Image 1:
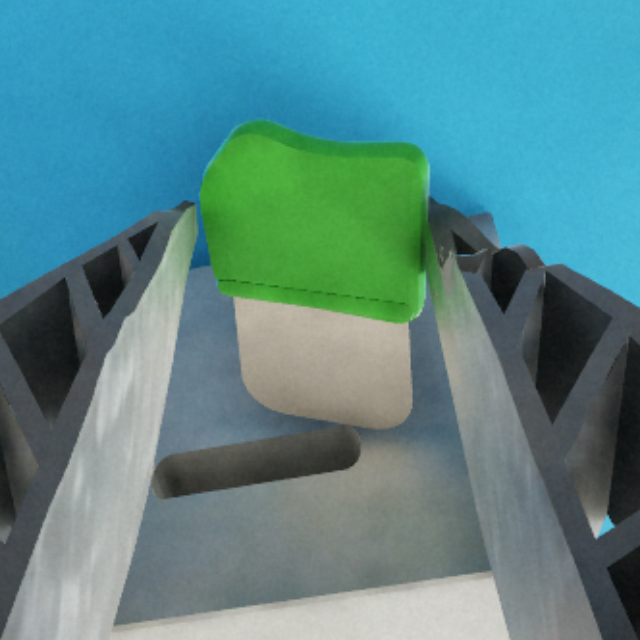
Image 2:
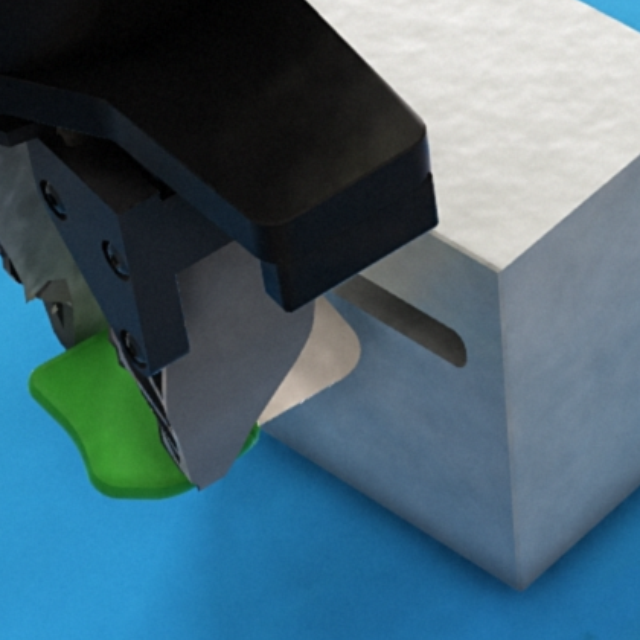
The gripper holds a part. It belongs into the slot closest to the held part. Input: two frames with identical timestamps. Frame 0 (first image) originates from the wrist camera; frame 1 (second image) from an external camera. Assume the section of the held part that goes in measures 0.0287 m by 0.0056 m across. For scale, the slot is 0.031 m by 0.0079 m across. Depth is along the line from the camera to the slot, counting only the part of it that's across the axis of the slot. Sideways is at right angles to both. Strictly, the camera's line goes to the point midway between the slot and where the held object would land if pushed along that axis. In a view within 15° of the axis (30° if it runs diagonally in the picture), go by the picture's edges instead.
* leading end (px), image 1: [327, 420]
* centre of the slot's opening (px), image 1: [255, 461]
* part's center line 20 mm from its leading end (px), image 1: [319, 312]
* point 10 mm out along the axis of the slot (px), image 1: [236, 412]
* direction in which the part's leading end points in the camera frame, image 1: [0.07, 0.88, 0.47]
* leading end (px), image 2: [327, 300]
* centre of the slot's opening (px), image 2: [390, 309]
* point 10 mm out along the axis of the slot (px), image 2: [346, 346]
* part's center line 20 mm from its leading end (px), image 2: [223, 362]
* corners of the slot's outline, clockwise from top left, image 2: [313, 247], [465, 337], [468, 373], [317, 283]
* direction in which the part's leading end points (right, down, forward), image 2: [0.79, -0.48, 0.39]
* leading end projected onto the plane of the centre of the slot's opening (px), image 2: [337, 292]
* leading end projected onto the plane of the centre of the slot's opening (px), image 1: [330, 431]

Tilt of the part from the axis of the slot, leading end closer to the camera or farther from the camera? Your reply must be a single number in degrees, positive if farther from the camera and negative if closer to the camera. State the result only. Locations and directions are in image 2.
-6

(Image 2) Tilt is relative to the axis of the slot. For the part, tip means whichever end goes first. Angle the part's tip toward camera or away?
away

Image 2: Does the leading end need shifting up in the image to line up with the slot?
no

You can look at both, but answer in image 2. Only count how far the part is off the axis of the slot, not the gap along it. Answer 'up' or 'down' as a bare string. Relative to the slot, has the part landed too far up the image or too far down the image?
up

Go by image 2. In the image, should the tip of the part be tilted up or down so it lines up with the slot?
up

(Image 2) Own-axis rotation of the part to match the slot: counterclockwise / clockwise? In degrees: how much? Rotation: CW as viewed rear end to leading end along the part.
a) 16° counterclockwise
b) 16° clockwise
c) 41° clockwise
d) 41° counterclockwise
a

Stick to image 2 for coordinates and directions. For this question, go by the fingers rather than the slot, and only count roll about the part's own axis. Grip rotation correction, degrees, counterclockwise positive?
+16°

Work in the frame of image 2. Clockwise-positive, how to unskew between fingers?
-16°

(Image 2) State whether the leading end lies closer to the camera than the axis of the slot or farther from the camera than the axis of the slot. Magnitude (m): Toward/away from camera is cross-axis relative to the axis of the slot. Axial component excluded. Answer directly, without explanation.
0.009 m farther

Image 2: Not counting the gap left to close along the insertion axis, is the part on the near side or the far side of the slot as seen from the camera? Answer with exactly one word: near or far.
far
